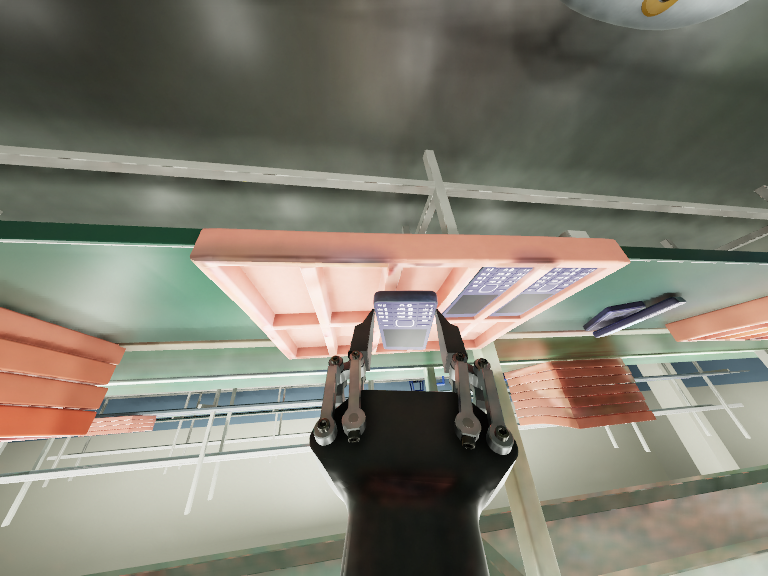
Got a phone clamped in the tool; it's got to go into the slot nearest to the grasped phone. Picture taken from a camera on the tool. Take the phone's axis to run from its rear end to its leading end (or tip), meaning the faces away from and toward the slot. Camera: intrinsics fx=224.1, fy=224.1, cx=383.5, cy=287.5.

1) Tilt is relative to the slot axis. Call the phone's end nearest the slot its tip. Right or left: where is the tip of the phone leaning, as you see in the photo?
right
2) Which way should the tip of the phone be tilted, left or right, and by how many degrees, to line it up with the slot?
Left, 5 degrees
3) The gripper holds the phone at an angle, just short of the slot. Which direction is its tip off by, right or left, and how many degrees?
Right, 5 degrees
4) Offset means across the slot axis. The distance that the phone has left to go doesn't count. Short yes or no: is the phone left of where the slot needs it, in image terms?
Yes
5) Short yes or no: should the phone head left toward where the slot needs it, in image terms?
No
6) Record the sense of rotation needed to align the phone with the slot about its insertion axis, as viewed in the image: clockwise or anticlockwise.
clockwise
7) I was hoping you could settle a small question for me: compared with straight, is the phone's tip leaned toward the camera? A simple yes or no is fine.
No
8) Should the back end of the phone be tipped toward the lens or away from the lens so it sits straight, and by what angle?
Away from the lens, 4°
